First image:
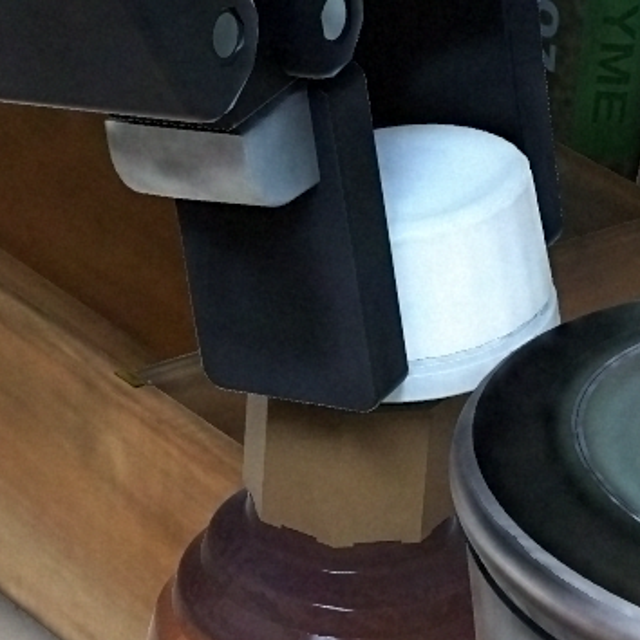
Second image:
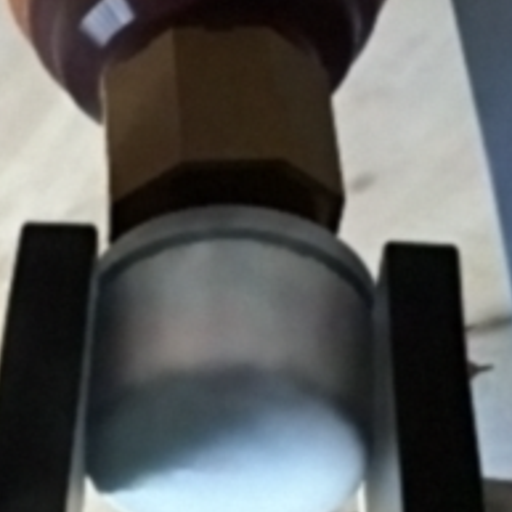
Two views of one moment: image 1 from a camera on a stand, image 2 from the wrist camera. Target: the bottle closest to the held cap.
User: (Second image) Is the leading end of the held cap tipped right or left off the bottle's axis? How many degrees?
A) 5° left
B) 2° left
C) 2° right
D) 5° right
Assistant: D
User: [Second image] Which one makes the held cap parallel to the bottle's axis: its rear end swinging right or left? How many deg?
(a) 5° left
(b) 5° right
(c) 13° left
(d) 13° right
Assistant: b
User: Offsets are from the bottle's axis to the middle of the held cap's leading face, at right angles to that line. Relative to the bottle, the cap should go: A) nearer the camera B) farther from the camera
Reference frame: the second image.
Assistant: A
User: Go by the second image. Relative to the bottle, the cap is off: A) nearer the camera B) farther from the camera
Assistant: B
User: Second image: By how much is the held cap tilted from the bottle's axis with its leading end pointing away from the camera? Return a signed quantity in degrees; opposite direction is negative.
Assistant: 10
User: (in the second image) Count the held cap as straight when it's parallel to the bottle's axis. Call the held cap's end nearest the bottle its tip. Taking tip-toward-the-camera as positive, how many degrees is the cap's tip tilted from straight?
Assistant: -10 degrees
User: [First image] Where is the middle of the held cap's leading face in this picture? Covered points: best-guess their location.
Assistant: (421, 336)
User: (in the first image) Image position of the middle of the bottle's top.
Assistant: (362, 362)
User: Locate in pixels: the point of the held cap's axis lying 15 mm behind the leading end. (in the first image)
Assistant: (403, 211)
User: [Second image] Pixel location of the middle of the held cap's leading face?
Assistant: (230, 309)
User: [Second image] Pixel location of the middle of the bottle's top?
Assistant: (225, 230)
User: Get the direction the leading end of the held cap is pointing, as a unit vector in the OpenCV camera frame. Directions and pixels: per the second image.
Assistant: [0.02, -0.75, 0.66]
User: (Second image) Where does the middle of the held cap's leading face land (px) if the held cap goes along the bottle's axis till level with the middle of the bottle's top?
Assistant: (226, 267)
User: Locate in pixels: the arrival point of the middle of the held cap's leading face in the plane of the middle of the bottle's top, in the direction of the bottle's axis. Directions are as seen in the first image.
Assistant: (417, 378)
